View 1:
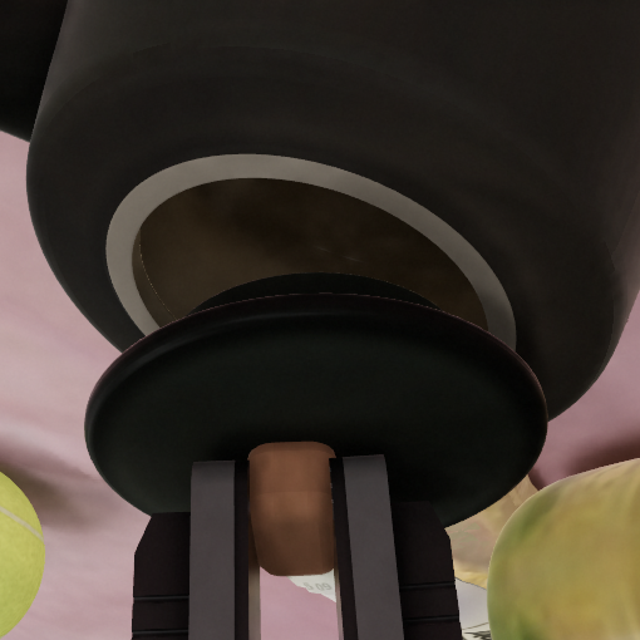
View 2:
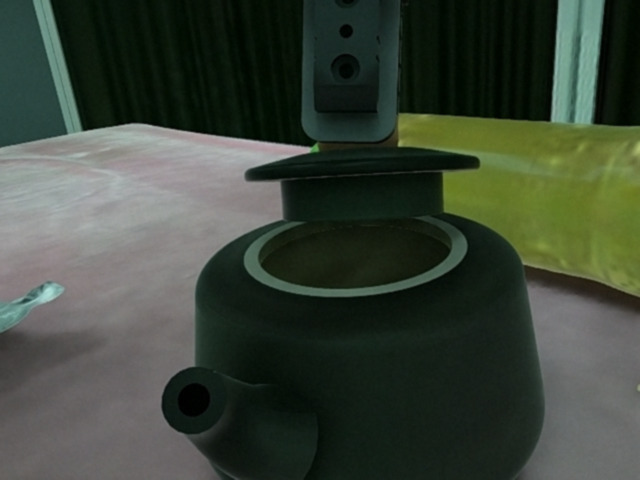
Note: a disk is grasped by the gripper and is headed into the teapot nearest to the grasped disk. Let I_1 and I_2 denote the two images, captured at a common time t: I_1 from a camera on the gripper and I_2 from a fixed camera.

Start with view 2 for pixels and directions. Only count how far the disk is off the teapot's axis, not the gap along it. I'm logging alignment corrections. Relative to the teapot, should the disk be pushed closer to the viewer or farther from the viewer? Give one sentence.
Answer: It should be pushed closer to the viewer.
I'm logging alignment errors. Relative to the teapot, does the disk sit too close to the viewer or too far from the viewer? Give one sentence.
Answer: It sits too far from the viewer.
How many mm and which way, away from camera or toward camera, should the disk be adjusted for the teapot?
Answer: 2.7 mm toward the camera.
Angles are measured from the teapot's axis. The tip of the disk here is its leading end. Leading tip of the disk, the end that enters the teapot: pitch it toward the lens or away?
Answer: Away
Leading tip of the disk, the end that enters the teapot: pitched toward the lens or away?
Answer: Toward the lens
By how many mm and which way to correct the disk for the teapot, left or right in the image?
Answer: 2.9 mm left
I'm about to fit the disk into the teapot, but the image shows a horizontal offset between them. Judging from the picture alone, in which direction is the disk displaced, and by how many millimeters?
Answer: Right, 2.9 mm.
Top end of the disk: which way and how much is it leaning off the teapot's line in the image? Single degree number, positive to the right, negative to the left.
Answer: 1.5°
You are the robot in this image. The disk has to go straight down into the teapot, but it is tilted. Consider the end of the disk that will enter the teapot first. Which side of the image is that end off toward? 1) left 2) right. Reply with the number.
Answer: 1
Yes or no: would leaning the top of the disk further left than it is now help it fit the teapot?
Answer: yes
